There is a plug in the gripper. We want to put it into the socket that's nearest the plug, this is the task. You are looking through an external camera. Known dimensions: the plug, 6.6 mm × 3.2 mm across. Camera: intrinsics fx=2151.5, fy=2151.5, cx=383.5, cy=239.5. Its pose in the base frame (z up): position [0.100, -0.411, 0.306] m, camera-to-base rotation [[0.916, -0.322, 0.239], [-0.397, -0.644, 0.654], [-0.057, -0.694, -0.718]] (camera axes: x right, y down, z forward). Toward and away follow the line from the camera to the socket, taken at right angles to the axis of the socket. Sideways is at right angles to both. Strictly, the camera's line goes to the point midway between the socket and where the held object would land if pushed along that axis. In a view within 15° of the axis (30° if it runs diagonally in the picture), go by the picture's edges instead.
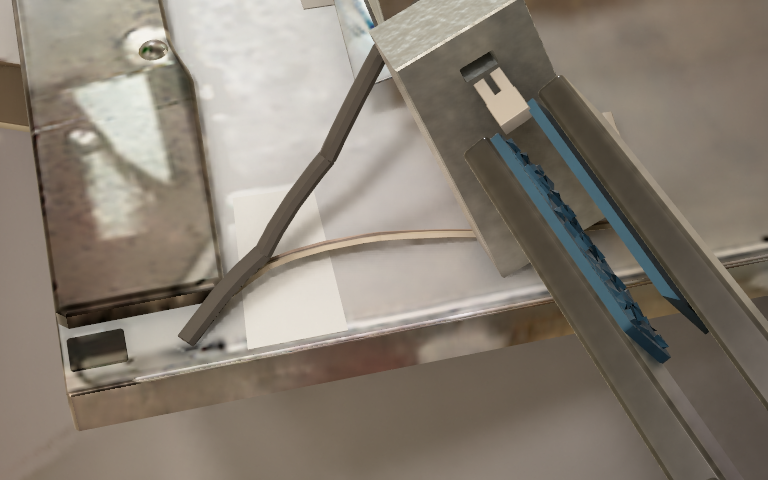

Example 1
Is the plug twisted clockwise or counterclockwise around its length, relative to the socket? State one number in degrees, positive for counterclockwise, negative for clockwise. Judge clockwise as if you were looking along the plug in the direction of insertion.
6
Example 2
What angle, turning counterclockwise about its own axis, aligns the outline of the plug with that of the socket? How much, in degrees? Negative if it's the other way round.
-6
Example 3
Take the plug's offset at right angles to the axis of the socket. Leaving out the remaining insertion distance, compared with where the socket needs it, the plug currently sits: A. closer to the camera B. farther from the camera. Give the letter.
B
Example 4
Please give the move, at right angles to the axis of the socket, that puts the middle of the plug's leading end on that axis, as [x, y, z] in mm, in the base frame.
[-1.1, 0.0, 2.3]
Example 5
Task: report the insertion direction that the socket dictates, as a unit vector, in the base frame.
[0.00, 1.00, 0.00]
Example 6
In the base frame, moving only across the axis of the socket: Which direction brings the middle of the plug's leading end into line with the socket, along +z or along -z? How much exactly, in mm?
+z, 2.3 mm
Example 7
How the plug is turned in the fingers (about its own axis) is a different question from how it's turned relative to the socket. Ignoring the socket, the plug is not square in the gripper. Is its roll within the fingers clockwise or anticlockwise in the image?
Clockwise
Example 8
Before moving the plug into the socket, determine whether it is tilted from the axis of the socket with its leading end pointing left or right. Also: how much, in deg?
0 deg
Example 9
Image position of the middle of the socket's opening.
(479, 66)
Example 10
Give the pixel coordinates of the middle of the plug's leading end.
(489, 80)
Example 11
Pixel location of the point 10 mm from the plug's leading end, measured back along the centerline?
(510, 111)
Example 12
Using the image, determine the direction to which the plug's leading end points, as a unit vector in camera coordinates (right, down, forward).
[-0.38, -0.64, 0.67]
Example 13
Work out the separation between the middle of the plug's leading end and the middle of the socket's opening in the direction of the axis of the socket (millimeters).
2.1 mm
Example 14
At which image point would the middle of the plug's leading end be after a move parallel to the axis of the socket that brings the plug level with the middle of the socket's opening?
(484, 73)
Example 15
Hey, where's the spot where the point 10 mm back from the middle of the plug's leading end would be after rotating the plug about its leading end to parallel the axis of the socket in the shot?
(511, 111)
